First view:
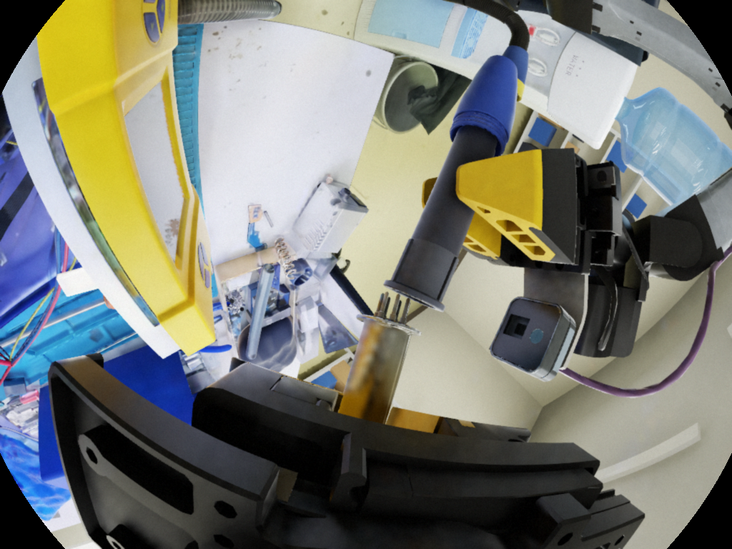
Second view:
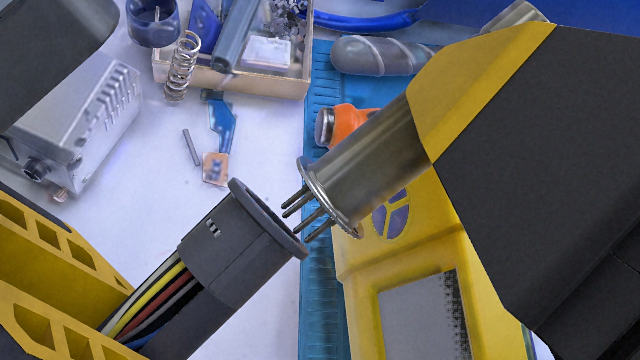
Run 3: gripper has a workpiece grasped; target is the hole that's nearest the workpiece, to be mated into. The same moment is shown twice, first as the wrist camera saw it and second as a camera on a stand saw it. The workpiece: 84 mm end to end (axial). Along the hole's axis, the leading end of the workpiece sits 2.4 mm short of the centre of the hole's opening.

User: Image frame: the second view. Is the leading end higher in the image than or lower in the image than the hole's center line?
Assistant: lower
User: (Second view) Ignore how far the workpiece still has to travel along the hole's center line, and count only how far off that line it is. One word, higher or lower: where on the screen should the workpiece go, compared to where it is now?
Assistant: higher
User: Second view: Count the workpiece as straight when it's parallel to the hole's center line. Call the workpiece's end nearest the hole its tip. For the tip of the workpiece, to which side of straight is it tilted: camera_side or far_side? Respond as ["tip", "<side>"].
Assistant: ["tip", "far_side"]
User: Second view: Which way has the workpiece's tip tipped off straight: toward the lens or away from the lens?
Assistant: Away from the lens, by 13°.
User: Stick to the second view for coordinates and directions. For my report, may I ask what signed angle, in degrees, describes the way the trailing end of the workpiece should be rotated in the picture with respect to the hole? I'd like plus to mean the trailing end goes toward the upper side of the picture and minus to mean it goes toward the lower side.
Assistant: +6°
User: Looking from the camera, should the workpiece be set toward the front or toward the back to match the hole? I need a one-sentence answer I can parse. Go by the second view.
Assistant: It should be set toward the front.
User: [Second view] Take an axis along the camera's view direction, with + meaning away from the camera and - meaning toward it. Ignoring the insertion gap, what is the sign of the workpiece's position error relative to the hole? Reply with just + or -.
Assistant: +
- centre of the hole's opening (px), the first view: (413, 298)
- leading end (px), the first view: (396, 296)
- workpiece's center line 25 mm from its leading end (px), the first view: (381, 352)
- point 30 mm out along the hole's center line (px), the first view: (384, 358)
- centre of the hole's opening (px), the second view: (271, 215)
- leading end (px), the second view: (294, 225)
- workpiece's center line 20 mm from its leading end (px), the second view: (349, 182)
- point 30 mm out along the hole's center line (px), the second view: (349, 139)
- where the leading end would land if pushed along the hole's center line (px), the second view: (288, 231)
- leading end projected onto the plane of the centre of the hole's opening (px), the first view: (399, 291)
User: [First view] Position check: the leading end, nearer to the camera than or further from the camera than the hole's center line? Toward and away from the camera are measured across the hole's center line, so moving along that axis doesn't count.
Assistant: nearer
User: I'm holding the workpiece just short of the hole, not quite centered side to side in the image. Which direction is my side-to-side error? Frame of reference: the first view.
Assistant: Leftward.
